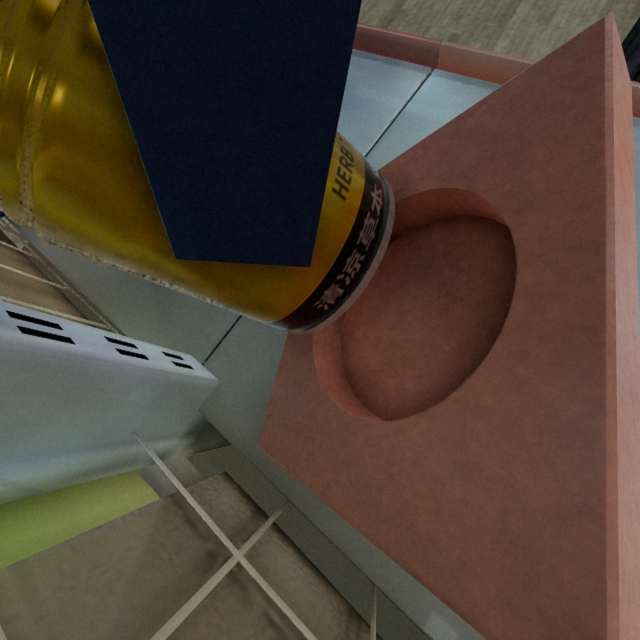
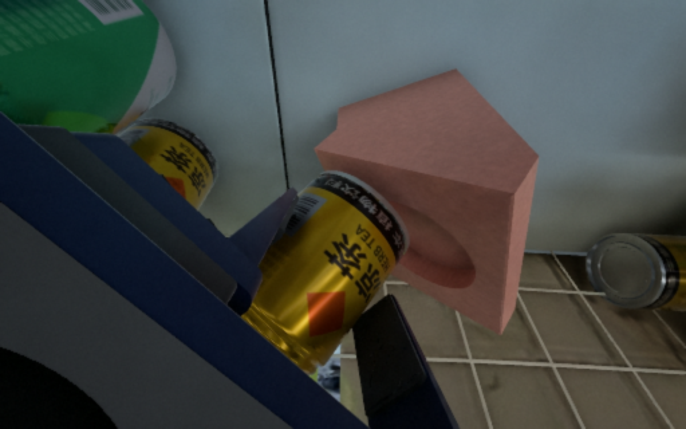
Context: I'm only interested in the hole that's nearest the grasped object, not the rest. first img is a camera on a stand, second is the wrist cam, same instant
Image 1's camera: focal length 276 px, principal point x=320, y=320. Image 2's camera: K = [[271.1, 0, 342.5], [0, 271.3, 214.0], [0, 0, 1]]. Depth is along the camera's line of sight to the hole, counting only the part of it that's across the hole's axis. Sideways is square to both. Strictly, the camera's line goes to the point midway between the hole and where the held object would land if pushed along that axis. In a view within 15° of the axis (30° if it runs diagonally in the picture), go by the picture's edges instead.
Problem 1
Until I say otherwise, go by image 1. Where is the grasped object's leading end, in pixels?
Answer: x=324, y=253

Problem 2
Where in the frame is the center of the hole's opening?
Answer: x=382, y=298

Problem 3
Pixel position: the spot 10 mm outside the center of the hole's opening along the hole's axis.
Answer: x=357, y=284

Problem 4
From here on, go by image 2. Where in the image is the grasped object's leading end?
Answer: x=359, y=215

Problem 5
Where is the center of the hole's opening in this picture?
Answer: x=414, y=246

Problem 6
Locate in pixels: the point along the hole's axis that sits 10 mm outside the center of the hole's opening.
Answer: x=404, y=259

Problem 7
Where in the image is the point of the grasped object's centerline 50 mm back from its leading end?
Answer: x=300, y=283

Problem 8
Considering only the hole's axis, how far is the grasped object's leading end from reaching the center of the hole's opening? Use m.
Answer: 0.006 m

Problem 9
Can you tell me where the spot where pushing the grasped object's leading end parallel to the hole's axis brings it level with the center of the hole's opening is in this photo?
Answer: x=366, y=208

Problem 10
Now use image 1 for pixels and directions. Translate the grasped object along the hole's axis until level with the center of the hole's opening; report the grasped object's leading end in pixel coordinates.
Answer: x=336, y=261

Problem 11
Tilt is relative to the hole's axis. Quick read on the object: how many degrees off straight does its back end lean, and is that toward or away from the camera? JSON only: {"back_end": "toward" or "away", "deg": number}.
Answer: {"back_end": "toward", "deg": 2}

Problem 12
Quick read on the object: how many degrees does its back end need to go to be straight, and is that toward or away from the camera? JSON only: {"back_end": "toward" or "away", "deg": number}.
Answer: {"back_end": "away", "deg": 2}

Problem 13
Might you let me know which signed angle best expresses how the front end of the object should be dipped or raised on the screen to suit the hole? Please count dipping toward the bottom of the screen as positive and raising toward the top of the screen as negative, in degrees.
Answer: -2°

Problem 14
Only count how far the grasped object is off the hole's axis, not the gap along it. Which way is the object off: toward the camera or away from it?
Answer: Away from the camera, 34 mm.

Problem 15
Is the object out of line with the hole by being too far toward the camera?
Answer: No
